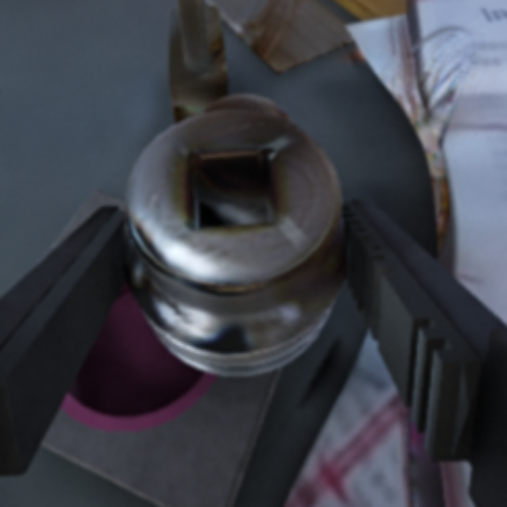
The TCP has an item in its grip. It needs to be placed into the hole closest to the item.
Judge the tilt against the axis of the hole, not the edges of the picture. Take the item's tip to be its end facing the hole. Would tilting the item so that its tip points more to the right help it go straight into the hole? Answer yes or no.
no
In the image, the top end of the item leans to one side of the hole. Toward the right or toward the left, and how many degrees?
Toward the left, 2°
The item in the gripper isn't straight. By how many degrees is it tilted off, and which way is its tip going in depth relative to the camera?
4°, tip away from the camera
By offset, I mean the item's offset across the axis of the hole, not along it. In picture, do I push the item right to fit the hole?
No
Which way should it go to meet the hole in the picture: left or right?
Left
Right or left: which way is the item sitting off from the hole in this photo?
right
